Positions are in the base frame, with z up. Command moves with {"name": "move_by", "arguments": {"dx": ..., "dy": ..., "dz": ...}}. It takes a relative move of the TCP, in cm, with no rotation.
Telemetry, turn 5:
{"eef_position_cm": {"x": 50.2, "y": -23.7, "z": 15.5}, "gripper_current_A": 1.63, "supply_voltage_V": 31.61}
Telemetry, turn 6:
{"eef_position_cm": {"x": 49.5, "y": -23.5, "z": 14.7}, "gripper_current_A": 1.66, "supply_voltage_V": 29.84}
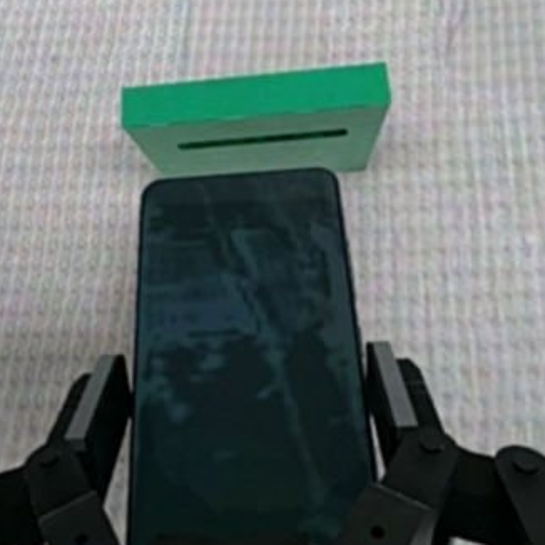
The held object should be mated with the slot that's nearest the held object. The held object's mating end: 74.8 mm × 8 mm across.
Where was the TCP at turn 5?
{"x": 50.2, "y": -23.7, "z": 15.5}

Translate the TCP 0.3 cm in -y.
{"name": "move_by", "arguments": {"dx": 0.0, "dy": -0.3, "dz": 0.0}}

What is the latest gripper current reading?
1.66 A
